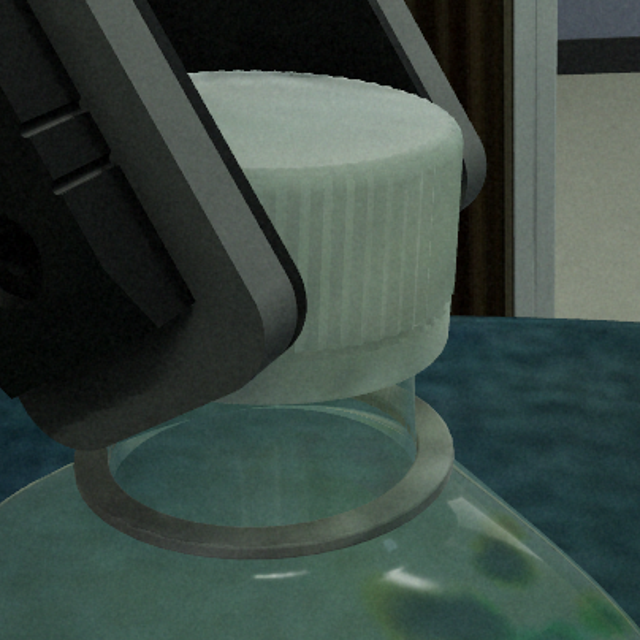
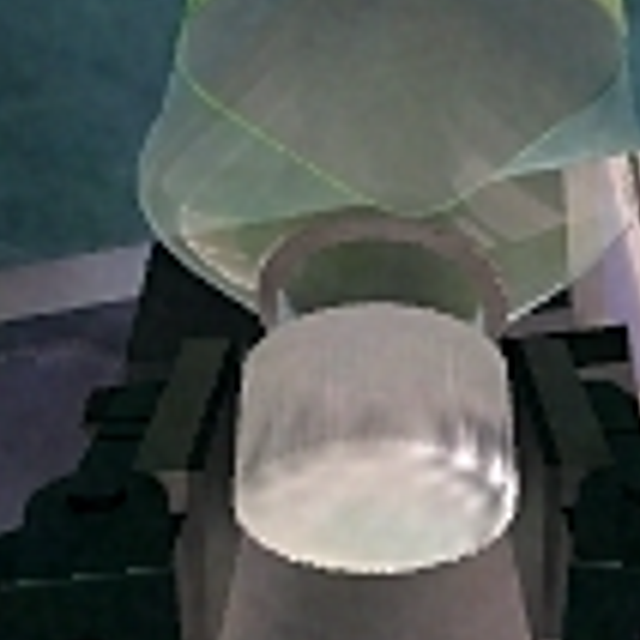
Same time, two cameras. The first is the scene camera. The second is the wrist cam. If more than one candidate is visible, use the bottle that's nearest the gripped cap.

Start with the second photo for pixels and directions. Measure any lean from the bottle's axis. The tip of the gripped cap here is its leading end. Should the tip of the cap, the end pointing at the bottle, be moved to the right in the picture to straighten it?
Yes
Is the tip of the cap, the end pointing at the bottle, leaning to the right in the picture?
No
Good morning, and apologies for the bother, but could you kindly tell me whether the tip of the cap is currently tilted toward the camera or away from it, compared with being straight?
Toward
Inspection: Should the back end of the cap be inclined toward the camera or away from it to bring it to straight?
The back end should be inclined 4° toward the camera.
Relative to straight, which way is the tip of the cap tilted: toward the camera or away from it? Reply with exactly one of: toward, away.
toward
